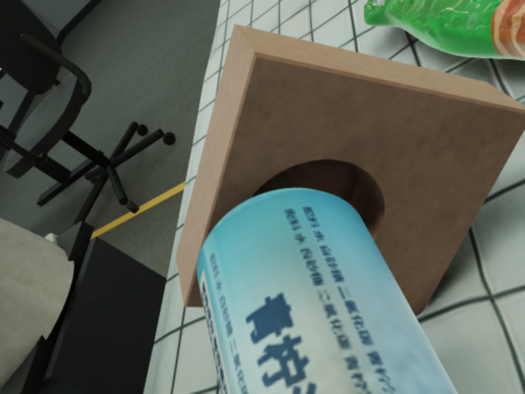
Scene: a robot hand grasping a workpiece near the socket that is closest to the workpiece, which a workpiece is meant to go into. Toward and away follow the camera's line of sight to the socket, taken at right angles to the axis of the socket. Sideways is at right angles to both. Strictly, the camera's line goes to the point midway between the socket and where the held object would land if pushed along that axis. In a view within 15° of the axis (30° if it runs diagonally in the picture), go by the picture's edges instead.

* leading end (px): (278, 244)
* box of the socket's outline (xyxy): [236, 159, 384, 286]
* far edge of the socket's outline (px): (334, 277)
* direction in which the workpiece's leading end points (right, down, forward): [-0.24, -0.65, 0.72]
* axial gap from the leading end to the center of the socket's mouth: 15.9 mm
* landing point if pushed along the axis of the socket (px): (265, 215)
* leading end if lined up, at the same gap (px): (327, 255)
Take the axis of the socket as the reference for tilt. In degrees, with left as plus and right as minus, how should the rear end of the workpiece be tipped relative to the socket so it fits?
-3°
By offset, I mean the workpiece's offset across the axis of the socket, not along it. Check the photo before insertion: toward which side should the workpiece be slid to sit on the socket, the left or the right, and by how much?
The right, 12.6 mm
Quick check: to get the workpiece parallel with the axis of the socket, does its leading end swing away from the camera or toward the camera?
away
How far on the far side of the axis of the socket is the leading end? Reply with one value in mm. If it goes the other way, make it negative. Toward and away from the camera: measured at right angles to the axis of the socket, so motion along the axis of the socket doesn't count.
-13.9
